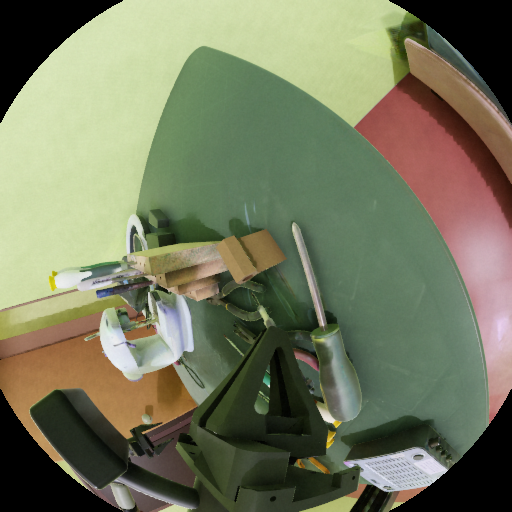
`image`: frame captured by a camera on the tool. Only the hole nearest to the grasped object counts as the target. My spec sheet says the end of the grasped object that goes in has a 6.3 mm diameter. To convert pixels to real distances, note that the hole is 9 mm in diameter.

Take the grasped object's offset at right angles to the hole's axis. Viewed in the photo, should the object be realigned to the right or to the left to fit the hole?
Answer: Right

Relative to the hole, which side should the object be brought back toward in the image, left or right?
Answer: Right

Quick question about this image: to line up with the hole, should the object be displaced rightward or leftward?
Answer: It should be displaced rightward.

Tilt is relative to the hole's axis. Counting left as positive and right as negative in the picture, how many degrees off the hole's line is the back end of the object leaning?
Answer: 2°

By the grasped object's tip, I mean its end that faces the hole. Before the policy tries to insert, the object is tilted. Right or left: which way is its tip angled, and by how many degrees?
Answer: Right, 2 degrees
